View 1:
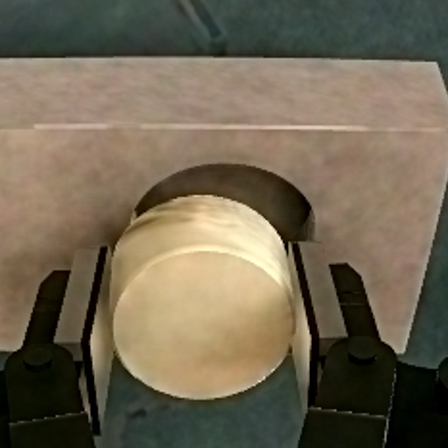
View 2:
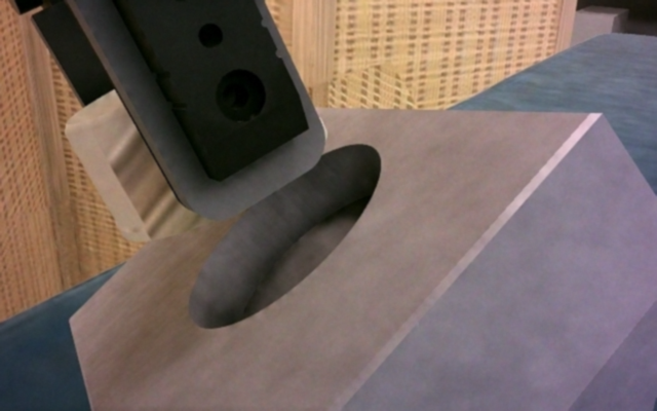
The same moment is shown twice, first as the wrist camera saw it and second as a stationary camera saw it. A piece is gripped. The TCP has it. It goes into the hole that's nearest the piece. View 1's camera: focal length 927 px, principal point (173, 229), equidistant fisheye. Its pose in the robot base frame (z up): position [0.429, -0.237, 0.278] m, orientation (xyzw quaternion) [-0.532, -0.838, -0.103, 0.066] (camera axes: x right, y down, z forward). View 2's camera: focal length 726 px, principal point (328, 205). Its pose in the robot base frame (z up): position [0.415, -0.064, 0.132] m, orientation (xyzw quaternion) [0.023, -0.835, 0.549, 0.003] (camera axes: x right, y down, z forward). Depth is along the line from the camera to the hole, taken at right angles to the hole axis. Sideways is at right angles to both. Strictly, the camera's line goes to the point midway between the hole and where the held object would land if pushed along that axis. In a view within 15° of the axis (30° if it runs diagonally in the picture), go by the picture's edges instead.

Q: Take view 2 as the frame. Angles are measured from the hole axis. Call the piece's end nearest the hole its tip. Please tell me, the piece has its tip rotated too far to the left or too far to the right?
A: Too far to the left.
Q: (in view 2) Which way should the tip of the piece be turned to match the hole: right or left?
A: Right
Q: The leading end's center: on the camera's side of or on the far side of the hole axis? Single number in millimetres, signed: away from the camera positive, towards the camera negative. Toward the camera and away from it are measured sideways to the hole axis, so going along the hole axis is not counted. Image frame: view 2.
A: 5.2
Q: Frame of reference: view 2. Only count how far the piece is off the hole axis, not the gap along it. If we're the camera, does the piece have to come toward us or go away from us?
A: toward us
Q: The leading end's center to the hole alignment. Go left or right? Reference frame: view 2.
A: right
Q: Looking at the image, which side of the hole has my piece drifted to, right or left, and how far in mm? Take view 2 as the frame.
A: Left, 0.9 mm
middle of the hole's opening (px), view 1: (223, 235)
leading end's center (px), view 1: (199, 275)
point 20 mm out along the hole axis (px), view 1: (224, 302)
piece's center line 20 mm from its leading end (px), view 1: (203, 329)
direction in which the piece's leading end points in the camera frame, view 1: [-0.01, -0.48, 0.87]
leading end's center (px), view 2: (224, 178)
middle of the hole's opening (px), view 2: (281, 230)
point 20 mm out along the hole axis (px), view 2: (200, 145)
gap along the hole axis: 12.1 mm
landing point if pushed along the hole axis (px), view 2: (270, 226)
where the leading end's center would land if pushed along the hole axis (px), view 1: (200, 236)
